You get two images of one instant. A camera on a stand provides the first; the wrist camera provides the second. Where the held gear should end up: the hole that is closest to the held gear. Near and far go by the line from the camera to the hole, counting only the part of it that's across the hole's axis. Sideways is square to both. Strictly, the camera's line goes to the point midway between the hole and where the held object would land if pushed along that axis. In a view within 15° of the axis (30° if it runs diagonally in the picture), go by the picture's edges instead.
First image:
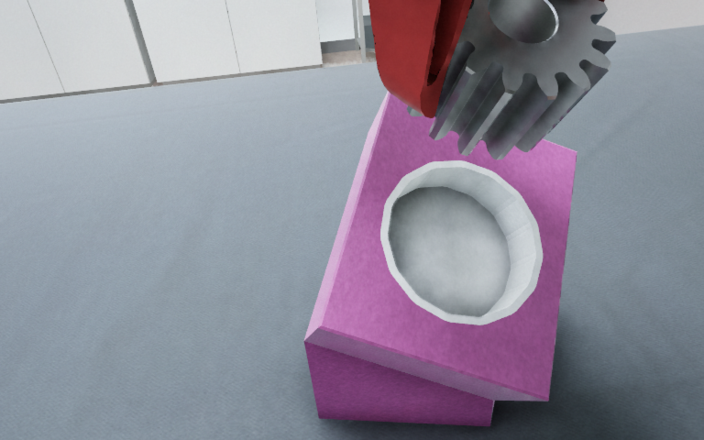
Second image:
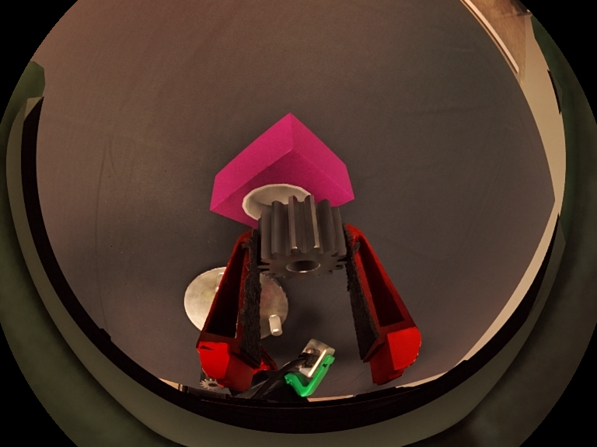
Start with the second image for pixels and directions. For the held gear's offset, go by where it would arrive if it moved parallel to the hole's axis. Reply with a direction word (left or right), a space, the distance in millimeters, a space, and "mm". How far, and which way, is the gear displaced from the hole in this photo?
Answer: right 12 mm
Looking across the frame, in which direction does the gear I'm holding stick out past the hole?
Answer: To the right.
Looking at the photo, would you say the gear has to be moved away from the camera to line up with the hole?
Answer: Yes
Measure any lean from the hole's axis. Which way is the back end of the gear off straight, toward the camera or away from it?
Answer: Toward the camera, by 4°.
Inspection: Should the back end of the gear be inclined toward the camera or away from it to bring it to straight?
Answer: The back end should be inclined 4° away from the camera.
